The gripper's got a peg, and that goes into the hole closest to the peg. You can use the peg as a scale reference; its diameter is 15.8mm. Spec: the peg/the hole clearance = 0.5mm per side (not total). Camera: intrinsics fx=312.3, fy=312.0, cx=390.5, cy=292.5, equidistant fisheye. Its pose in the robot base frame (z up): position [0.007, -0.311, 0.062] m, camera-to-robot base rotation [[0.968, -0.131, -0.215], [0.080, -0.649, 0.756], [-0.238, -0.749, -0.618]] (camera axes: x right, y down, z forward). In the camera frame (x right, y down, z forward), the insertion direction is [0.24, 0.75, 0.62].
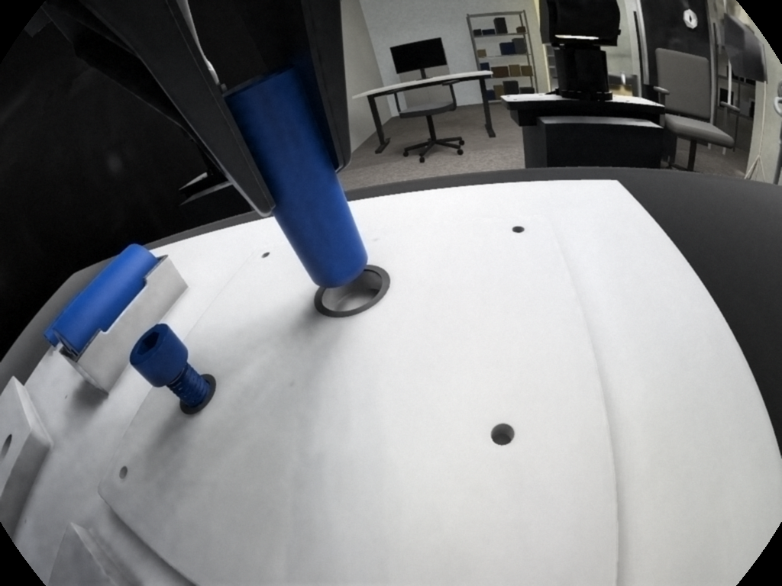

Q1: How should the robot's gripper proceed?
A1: Swing the peg's tail end 3° right and 11° away from the camera, pivoting on its leading end. Move the peg 1 mm right and 2 mm towards the camera. Then guide it straight in.

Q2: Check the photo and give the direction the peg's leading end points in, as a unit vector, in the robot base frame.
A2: [-0.03, 0.20, -0.98]

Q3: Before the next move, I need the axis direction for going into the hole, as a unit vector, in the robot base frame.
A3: [0.00, 0.00, -1.00]

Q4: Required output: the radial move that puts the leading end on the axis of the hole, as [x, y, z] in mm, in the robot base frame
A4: [1.5, -1.7, 0.0]

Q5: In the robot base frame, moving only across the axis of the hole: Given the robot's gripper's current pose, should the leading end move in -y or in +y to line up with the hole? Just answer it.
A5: -y

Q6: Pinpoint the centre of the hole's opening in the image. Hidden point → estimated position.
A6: (351, 288)

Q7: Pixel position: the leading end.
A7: (338, 265)

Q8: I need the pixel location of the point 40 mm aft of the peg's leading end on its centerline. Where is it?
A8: (271, 122)

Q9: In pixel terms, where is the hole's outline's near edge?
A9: (359, 307)

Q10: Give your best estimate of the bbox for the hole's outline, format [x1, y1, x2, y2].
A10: [321, 269, 382, 311]

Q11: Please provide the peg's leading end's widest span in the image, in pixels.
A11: 61 px

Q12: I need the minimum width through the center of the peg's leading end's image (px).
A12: 40 px

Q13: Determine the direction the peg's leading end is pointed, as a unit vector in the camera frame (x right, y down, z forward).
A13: [0.22, 0.61, 0.76]

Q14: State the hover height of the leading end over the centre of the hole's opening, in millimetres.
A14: 7 mm

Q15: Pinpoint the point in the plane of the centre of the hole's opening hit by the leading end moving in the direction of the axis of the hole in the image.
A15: (347, 285)

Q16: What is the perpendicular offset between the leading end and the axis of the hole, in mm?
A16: 2 mm
